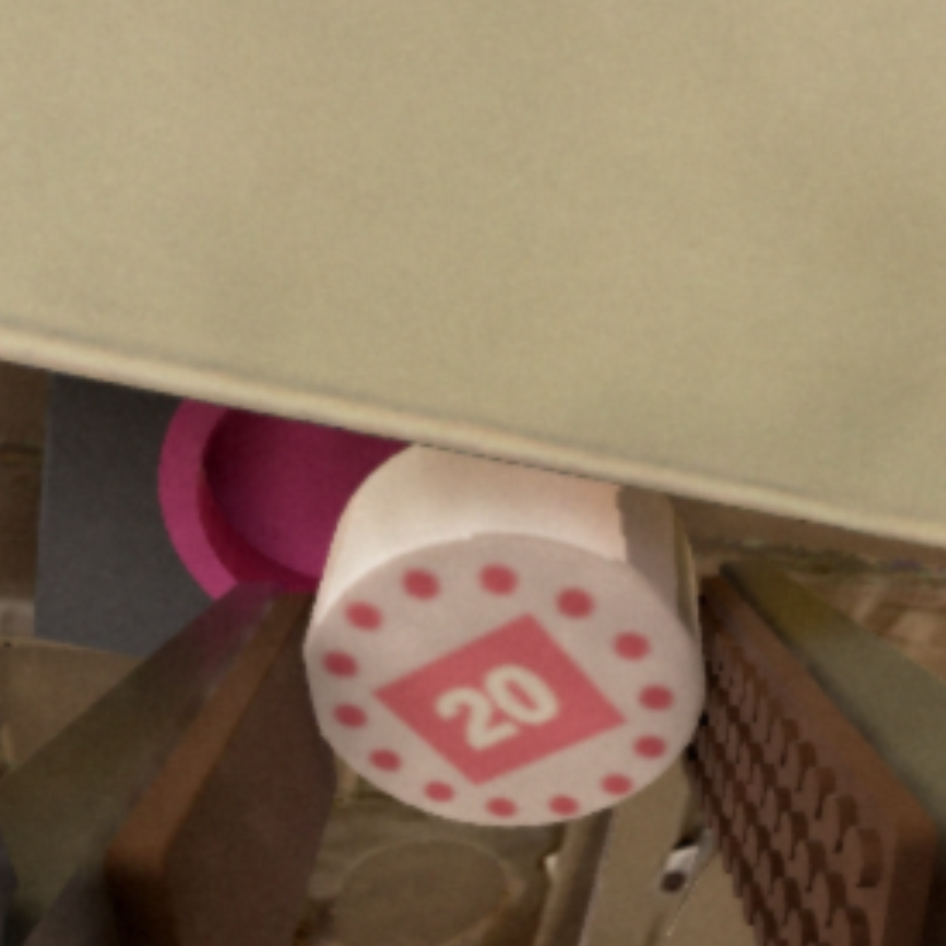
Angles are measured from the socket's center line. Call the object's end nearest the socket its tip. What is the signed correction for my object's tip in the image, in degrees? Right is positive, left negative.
-10°
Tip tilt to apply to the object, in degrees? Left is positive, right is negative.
+10°
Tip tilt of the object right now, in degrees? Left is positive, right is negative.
-10°
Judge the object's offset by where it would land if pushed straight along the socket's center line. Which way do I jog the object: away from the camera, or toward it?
away
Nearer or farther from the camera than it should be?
nearer
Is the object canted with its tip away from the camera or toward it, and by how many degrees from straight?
Tip away from the camera, 2°
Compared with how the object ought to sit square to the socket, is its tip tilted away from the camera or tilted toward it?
Away from the camera
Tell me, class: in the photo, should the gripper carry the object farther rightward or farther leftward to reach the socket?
It should carry it farther leftward.
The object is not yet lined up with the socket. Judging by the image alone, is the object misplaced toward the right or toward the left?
Toward the right
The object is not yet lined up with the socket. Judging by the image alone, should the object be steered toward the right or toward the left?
Toward the left
